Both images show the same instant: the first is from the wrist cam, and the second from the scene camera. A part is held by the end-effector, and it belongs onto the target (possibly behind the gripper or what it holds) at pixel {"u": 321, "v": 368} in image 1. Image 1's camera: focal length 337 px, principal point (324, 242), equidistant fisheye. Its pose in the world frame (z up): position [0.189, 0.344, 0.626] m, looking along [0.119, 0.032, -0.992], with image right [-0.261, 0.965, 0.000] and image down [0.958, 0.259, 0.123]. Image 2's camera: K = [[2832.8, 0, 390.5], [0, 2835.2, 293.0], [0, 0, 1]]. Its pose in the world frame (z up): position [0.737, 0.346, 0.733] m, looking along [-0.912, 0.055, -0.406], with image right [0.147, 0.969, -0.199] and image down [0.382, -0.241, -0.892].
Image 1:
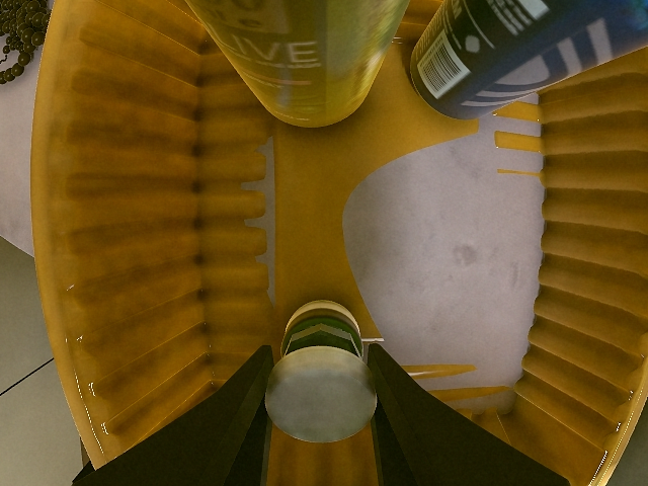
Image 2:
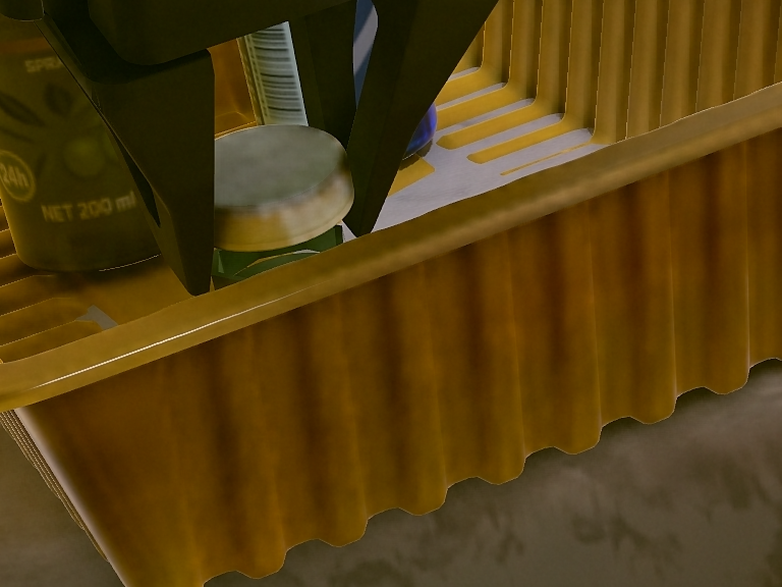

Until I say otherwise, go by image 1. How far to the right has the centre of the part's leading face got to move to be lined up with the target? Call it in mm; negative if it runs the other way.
0.2

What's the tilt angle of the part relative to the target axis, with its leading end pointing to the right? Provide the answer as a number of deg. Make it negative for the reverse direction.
0
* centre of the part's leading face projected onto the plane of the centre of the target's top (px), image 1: (321, 373)
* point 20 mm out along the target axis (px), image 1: (321, 401)
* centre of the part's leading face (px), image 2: (269, 206)
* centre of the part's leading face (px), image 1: (321, 388)
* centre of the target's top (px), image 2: (276, 249)
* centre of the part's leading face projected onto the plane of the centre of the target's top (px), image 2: (280, 253)

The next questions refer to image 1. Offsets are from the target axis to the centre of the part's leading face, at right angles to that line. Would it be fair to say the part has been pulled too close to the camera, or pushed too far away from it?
pushed
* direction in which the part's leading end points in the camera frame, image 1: [0.00, -0.27, 0.96]
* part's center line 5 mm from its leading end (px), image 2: (264, 183)

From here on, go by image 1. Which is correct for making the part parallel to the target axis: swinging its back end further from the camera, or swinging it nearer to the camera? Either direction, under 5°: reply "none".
nearer

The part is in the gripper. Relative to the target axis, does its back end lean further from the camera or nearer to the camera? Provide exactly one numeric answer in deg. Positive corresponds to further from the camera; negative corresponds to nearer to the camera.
9
